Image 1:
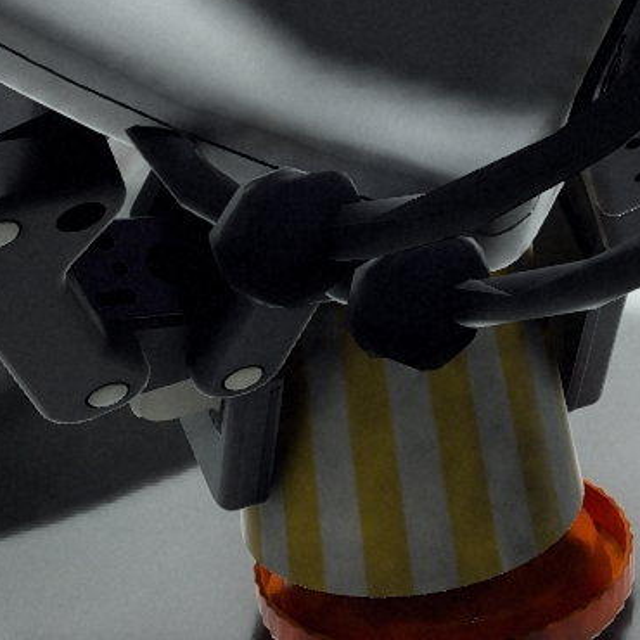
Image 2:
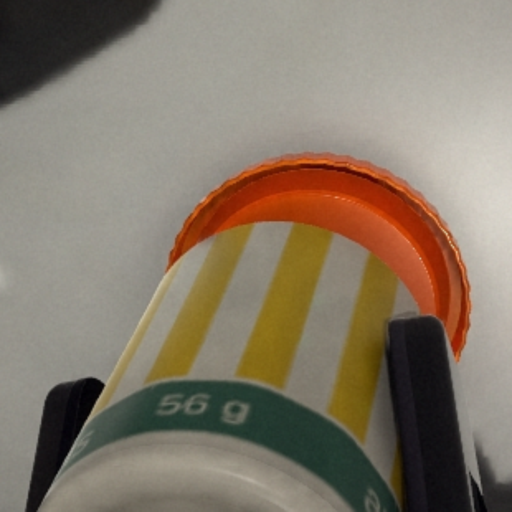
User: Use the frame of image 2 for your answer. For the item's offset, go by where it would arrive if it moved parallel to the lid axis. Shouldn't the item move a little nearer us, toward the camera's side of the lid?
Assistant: Yes

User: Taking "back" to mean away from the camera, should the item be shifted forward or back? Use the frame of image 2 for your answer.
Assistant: forward

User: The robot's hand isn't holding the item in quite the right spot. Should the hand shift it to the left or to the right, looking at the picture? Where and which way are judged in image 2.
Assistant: It should shift it to the right.

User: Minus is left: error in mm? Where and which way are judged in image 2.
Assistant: -2.7 mm

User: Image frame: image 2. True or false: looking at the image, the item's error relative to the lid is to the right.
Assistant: False

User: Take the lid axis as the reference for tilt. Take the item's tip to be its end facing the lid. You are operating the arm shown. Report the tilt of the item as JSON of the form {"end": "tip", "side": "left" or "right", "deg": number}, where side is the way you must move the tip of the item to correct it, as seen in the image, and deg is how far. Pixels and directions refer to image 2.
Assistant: {"end": "tip", "side": "left", "deg": 2}
